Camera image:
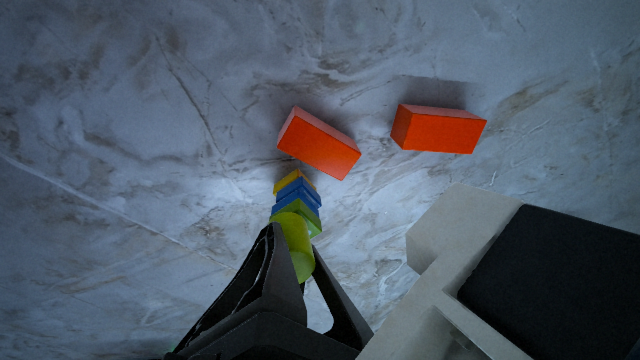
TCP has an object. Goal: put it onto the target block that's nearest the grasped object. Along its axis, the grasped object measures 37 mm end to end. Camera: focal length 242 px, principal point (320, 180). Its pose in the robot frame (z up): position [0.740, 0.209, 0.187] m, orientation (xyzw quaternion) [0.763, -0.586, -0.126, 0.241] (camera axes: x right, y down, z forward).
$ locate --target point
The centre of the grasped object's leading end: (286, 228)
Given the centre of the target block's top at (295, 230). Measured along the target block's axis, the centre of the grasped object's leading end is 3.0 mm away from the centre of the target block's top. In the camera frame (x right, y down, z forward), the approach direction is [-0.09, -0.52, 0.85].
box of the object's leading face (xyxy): [265, 211, 306, 244]

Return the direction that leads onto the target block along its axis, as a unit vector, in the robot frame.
[0.00, 0.00, -1.00]

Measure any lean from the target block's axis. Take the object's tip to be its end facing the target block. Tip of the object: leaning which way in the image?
Left
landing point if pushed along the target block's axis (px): (286, 225)

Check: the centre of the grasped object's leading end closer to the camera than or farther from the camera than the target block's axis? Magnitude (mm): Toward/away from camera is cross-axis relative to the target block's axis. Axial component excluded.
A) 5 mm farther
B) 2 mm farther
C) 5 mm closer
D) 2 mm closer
C

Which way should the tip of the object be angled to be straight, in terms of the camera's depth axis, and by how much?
Toward the camera, 5°

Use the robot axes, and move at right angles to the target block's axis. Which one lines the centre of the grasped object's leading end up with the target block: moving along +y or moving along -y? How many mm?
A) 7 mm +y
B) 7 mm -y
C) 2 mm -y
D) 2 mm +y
B
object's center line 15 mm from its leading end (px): (288, 242)
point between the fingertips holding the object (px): (289, 238)

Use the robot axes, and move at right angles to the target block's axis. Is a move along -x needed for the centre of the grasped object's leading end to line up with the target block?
yes
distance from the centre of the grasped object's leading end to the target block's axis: 8 mm
